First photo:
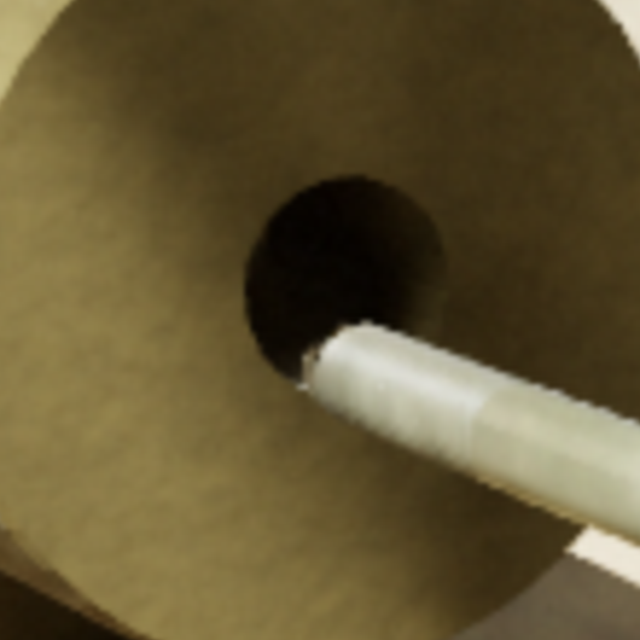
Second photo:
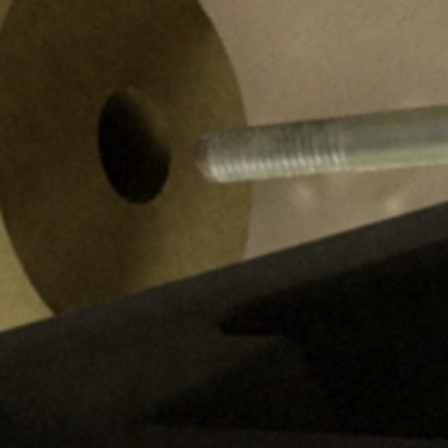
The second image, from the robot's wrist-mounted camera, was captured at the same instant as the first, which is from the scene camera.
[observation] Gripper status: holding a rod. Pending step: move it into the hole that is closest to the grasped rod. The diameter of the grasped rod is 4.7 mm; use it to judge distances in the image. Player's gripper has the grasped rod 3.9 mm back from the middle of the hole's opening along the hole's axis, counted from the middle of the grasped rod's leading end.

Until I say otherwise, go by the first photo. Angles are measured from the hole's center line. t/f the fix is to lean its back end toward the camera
false
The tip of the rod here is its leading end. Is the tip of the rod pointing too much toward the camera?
No
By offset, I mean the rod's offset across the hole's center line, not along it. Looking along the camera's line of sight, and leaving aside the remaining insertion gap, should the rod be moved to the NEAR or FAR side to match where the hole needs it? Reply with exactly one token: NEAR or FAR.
FAR
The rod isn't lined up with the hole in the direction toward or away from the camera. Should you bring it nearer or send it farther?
Farther
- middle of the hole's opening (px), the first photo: [348, 287]
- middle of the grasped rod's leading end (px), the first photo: [333, 363]
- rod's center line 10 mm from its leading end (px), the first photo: [446, 408]
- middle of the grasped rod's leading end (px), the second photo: [197, 158]
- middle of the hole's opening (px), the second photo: [135, 145]
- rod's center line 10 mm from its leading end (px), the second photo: [294, 148]
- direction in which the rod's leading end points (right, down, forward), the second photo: [-0.86, 0.13, 0.49]
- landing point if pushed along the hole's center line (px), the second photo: [161, 164]
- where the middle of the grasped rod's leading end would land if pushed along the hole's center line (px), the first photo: [288, 345]
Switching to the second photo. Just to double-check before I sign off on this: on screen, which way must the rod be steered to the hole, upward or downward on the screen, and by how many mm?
Upward, 2.0 mm
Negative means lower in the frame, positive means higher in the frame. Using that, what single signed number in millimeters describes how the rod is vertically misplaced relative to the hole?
-2.0 mm
